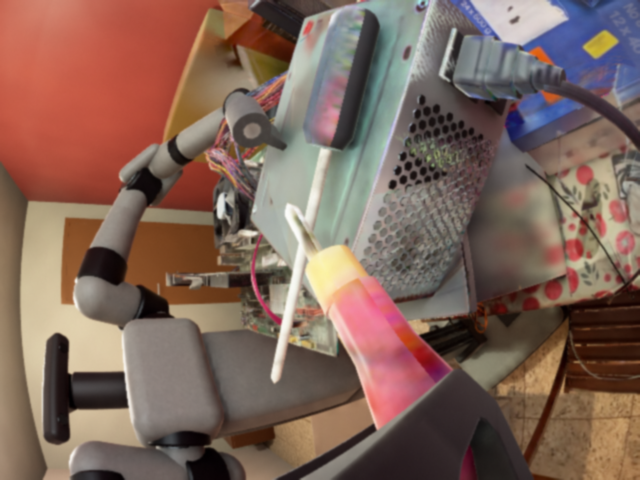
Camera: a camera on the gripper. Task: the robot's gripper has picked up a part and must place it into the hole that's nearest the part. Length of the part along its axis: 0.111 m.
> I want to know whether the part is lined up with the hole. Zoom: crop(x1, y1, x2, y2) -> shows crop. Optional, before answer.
crop(180, 40, 420, 280)
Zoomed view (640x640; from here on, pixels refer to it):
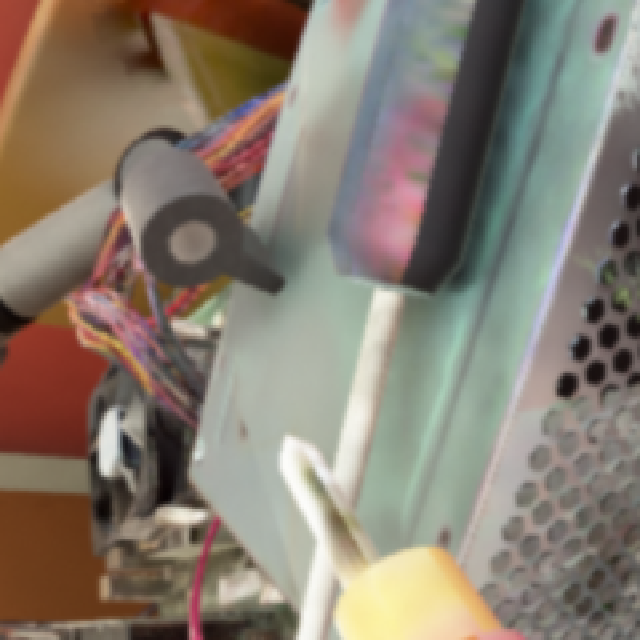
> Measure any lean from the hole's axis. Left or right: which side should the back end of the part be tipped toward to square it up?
Left
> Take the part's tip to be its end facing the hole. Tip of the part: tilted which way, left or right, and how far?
2° to the left
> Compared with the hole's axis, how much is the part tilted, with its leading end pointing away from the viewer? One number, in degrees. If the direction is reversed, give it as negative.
-1
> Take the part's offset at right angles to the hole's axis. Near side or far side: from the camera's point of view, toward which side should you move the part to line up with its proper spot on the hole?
Far side
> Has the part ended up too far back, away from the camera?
No
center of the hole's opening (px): (192, 242)
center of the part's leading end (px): (285, 435)
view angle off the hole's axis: 30°
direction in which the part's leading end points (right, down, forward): [-0.42, -0.70, 0.58]
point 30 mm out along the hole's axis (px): (228, 317)
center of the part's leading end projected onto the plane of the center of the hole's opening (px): (180, 218)
